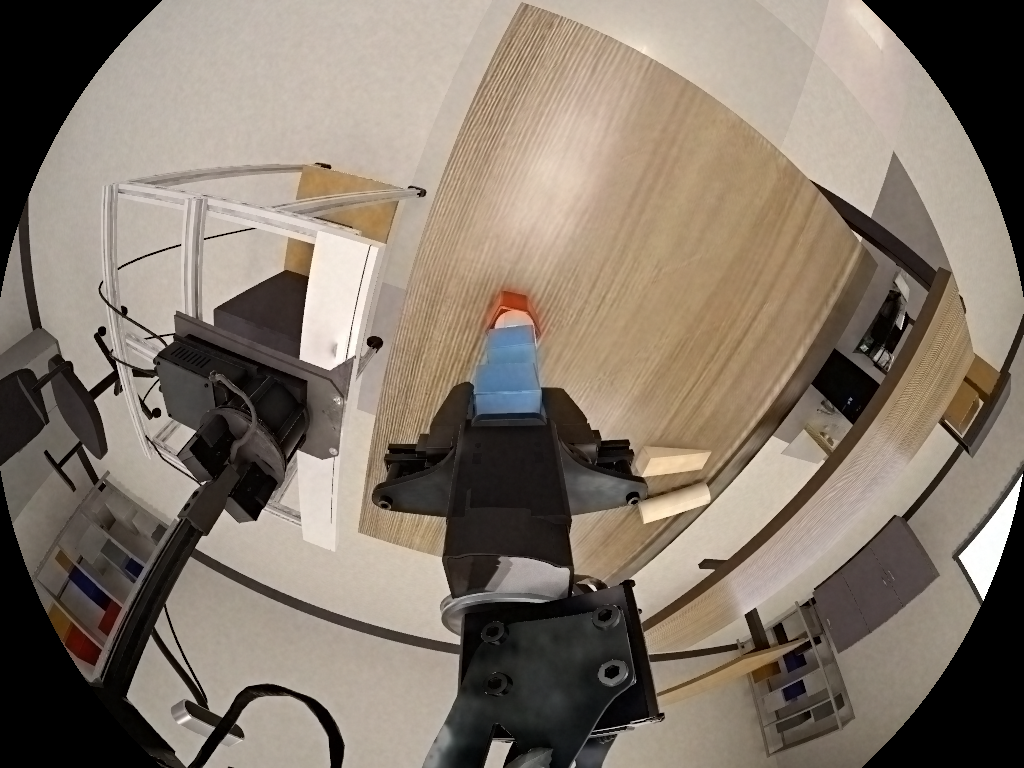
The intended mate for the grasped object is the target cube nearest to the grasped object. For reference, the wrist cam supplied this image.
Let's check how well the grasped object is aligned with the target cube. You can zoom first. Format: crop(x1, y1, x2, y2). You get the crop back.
crop(450, 310, 600, 460)
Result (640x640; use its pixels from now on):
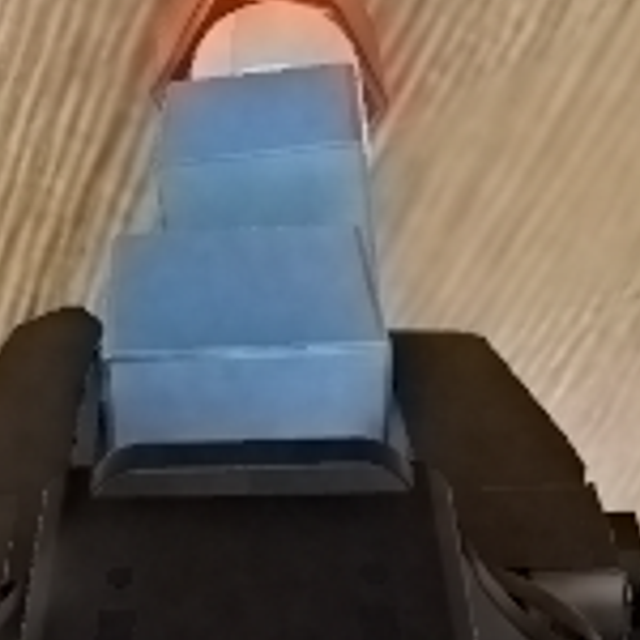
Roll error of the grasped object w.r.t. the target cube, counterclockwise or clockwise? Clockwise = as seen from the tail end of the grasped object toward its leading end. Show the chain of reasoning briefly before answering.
Across its leading end, its midline runs from [118, 341] to [363, 332]
Matched to the target cube, that would run from [119, 353] to [362, 320]
So it's rolled about 7° clockwise
Answer: clockwise
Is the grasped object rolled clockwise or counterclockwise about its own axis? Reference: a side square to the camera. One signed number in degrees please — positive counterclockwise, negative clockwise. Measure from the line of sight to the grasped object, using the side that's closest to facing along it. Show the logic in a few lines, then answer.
Across its leading end, its midline runs from [118, 341] to [363, 332]
Square to the camera, that would run from [118, 345] to [363, 327]
So it's rolled about 2° clockwise
Answer: -2
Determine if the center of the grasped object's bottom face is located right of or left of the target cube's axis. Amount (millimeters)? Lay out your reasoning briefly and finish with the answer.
Leading end at [240, 336], target cube at [271, 250]
Gap along the axis ≈ 24.8 mm
Pushed straight on, it lands at [244, 239]
Its miss has a component of 26.7 px left
Scale that way ≈ 7.36 px/mm
Offset = 26.7 / 7.36 = 3.6 mm
Answer: left, 3.6 mm
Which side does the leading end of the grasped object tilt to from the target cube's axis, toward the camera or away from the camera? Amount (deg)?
away, 2°
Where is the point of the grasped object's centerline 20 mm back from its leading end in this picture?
[247, 426]
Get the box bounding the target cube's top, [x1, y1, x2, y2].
[149, 140, 385, 351]
